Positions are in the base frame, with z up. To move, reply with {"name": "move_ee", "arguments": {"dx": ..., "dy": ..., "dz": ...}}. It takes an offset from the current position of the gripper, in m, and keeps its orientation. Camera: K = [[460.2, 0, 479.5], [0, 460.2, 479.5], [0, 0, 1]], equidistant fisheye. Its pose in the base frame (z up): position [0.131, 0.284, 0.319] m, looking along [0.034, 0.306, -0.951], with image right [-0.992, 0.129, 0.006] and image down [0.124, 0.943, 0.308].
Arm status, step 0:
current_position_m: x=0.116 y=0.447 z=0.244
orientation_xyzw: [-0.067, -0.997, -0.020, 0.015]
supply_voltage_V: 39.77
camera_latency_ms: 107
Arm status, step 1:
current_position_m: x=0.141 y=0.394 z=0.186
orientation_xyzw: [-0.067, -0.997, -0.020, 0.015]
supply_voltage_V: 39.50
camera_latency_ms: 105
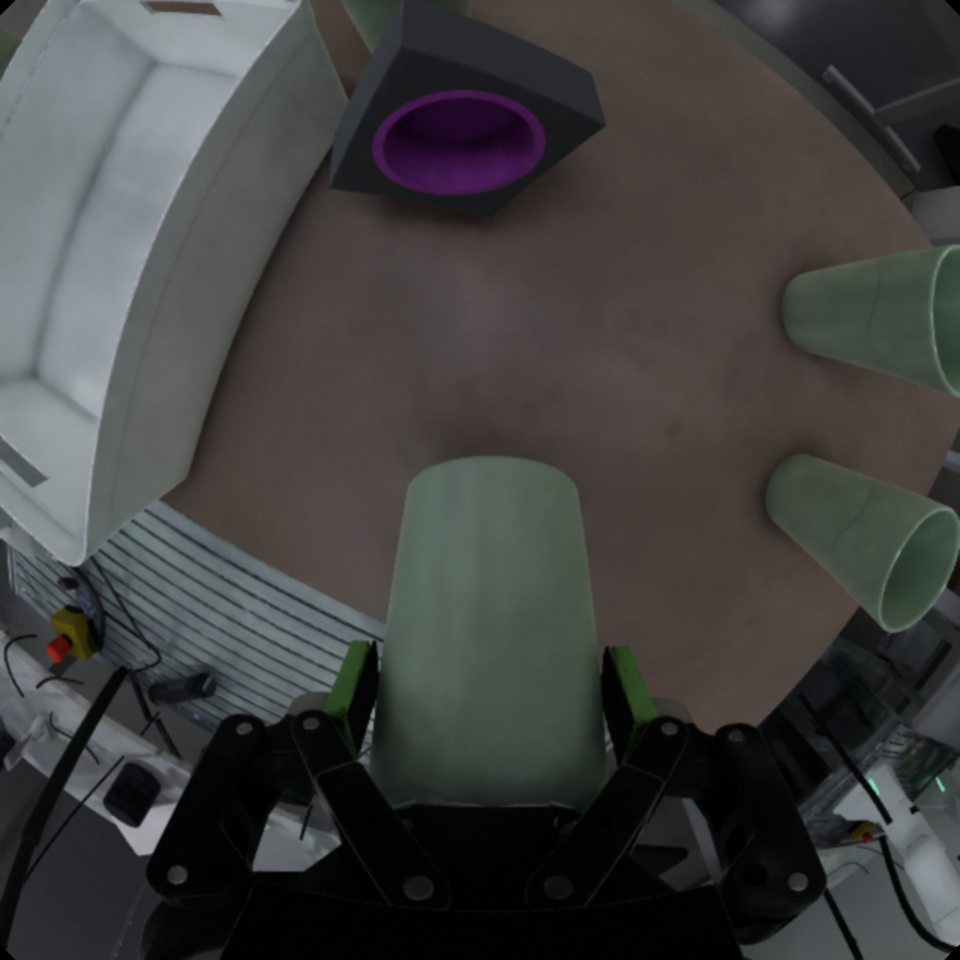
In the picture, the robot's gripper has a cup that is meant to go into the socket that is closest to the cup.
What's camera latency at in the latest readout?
105 ms

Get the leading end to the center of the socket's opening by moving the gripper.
{"name": "move_ee", "arguments": {"dx": -0.005, "dy": -0.155, "dz": -0.048}}

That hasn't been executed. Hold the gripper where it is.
{"name": "move_ee", "arguments": {"dx": 0.000, "dy": 0.000, "dz": 0.000}}

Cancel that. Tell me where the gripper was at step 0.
x=0.116 y=0.447 z=0.244
